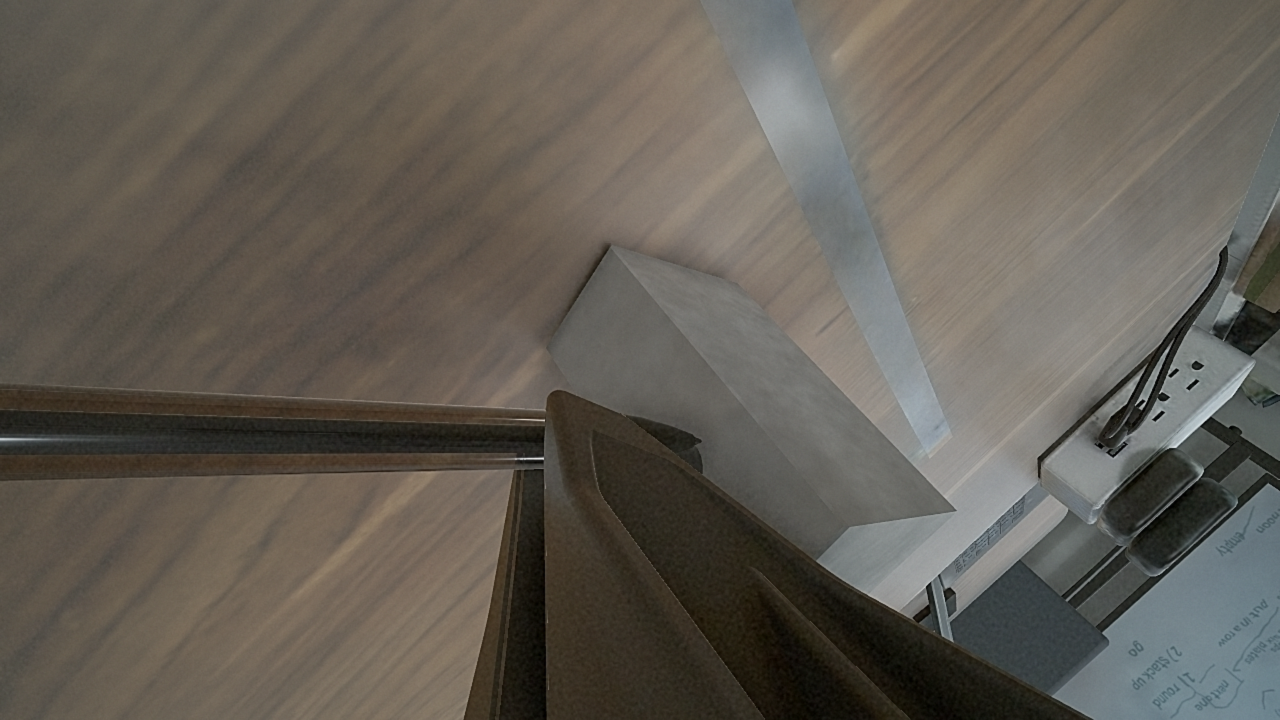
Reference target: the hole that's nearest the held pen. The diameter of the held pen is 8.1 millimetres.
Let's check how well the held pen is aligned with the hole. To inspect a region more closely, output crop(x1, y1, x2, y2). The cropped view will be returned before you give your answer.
crop(620, 350, 850, 580)
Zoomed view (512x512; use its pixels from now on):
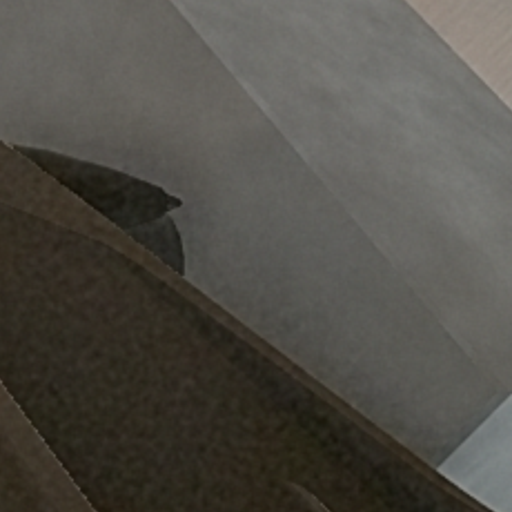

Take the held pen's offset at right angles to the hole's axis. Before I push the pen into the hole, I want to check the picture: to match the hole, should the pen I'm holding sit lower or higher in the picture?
lower

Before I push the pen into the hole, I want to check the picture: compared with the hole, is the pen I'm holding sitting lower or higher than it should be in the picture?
higher

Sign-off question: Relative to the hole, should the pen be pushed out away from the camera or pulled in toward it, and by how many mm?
Out away from the camera, 5.5 mm
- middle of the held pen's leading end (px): (178, 202)
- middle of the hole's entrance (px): (130, 261)
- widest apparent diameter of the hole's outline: 138 px
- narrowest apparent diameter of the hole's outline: 104 px
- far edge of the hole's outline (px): (79, 260)
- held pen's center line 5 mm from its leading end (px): (136, 202)
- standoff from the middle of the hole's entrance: 0.8 mm
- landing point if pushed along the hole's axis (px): (184, 203)
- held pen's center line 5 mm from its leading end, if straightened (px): (137, 201)
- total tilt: 1°
